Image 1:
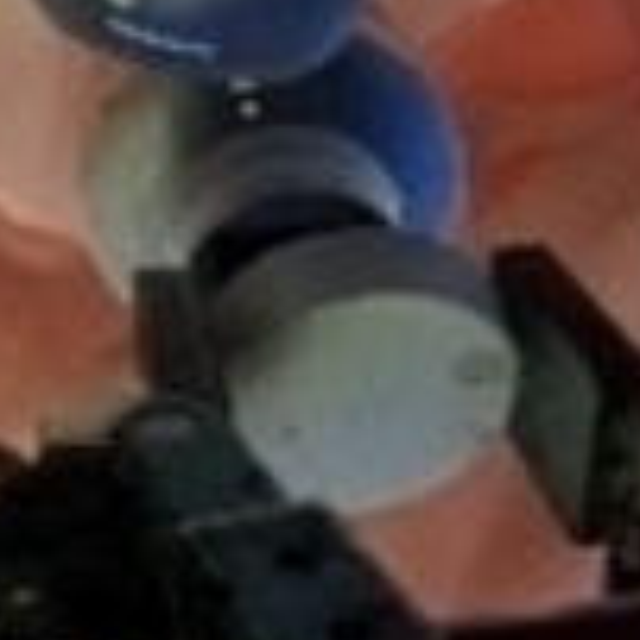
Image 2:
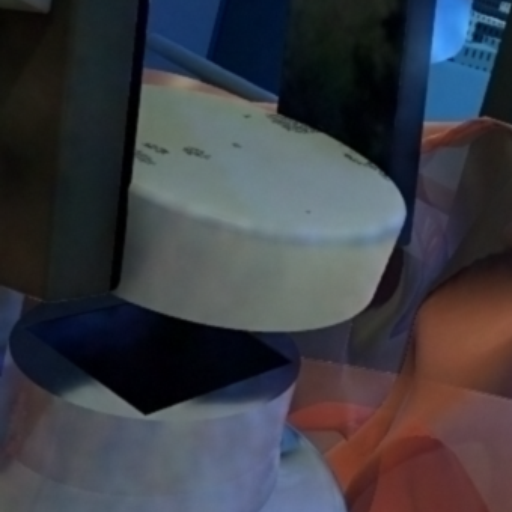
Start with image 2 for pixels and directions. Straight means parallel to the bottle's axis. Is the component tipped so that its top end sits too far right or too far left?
right
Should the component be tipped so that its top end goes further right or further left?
left
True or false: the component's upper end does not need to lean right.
true
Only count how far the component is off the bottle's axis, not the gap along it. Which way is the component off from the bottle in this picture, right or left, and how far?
Right, 2.5 mm
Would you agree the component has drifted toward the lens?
No
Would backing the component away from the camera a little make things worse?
Yes
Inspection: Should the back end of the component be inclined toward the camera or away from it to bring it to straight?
The back end should be inclined 3° away from the camera.
